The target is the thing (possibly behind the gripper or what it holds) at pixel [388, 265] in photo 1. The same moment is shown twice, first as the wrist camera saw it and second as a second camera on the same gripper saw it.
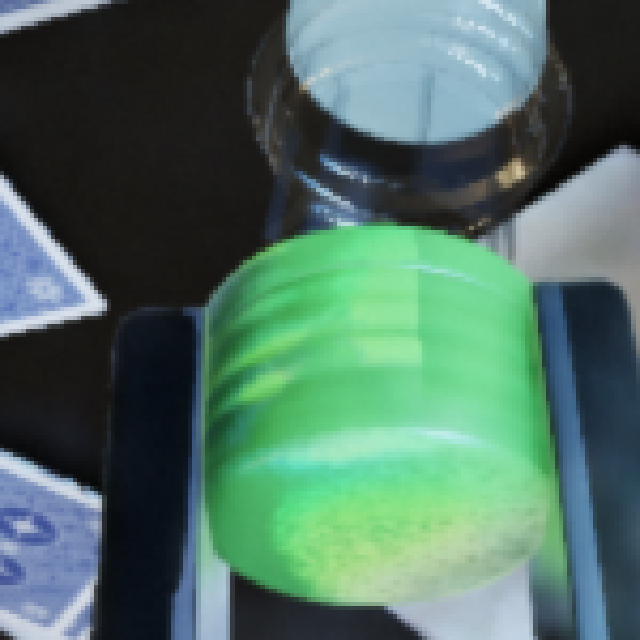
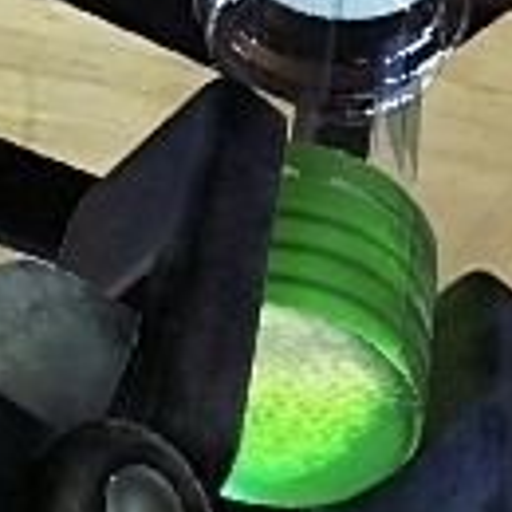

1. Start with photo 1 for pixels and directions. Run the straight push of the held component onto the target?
Not yet. Swing the held component's rear end 7° to the left and 4° nearer to the camera, pivoting on its leading end. Move the held component 0.9 mm further from the camera. Then slide it straight on.
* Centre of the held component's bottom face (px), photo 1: (374, 332)
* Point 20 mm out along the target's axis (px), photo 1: (362, 461)
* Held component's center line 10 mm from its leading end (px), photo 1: (376, 441)
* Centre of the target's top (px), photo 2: (309, 162)
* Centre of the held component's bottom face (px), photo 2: (295, 244)
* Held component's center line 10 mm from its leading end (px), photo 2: (278, 336)
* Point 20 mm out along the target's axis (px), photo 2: (283, 360)
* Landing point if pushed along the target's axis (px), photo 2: (305, 168)
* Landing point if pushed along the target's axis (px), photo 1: (384, 257)
